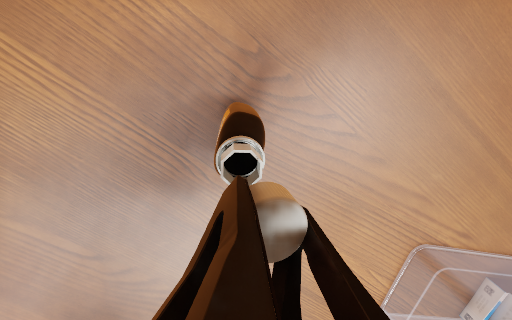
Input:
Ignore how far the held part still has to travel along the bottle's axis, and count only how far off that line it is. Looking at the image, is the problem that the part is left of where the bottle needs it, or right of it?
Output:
It's right of it.

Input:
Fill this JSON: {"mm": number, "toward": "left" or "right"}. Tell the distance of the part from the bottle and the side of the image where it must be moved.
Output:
{"mm": 6, "toward": "left"}

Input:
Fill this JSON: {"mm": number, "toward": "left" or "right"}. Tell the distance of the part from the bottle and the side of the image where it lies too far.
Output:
{"mm": 6, "toward": "right"}

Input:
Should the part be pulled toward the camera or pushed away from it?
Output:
pulled

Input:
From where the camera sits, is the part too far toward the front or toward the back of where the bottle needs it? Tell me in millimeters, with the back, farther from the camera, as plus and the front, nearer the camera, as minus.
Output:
+10 mm

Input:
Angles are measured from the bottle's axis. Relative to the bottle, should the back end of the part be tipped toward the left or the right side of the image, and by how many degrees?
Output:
Toward the left side, 8 degrees
